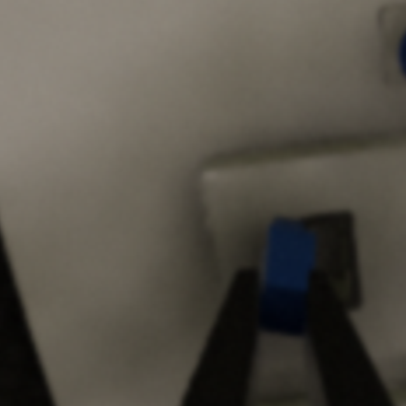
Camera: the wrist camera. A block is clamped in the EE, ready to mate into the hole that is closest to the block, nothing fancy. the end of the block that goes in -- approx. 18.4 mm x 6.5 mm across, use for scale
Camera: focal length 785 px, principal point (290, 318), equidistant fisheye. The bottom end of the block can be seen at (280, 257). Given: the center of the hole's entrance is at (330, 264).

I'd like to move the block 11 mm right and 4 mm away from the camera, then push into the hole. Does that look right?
No. Turn the block 19° counterclockwise, as seen from its rear end. Then make that move, and slide it straight in.

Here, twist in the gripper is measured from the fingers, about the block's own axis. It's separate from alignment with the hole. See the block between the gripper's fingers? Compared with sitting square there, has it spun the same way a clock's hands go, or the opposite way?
It has spun the same way as a clock's hands, by 12°.

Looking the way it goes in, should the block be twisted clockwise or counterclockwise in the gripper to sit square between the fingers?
It should be twisted counterclockwise in the gripper.

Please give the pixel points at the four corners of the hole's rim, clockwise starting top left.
(308, 226), (343, 221), (351, 301), (318, 305)

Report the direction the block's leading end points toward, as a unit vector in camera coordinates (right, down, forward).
[-0.04, -0.46, 0.89]

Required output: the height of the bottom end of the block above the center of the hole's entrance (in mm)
2

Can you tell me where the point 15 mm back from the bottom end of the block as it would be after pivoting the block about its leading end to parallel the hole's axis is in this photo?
(281, 288)

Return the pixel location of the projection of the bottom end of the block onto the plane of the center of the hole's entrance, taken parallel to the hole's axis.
(280, 254)

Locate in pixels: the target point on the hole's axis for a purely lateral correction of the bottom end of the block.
(331, 267)
